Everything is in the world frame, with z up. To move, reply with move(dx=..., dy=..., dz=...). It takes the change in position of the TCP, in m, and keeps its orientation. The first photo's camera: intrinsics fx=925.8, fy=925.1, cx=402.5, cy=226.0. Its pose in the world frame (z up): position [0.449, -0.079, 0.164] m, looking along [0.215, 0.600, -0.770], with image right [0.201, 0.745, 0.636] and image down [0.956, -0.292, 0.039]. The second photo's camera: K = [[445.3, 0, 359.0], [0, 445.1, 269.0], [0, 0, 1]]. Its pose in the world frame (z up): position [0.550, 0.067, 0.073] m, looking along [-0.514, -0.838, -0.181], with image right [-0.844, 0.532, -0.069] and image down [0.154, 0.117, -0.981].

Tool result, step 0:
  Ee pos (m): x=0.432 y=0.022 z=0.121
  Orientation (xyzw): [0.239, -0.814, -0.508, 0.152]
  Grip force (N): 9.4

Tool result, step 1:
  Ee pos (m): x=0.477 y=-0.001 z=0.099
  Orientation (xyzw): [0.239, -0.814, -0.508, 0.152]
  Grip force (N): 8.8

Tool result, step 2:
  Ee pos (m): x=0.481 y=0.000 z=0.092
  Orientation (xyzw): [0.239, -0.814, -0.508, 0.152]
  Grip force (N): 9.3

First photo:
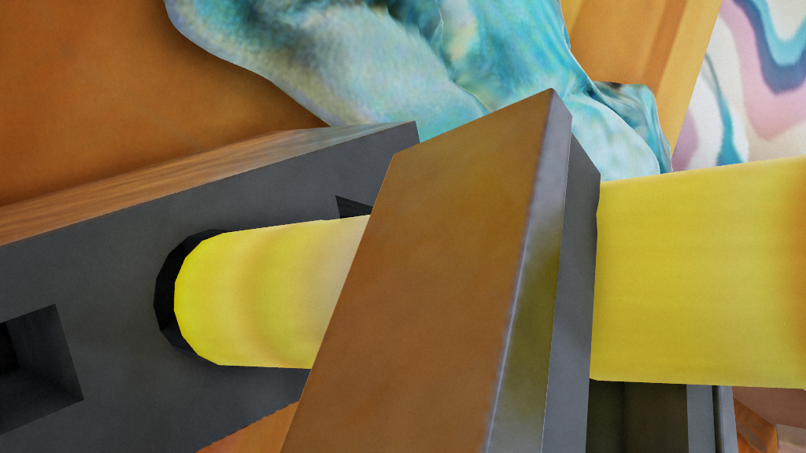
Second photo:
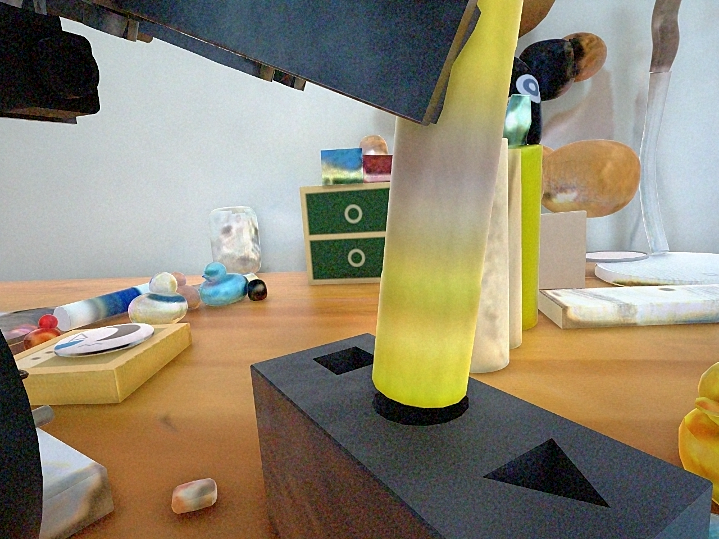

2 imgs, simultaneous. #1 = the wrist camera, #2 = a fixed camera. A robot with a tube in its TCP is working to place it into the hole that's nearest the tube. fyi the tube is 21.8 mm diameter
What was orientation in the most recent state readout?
[0.239, -0.814, -0.508, 0.152]
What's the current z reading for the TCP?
0.092 m
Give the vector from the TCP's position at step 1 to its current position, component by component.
x=0.004 y=0.001 z=-0.007
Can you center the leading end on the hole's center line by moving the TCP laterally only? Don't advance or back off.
move(dx=0.000, dy=0.000, dz=0.000)
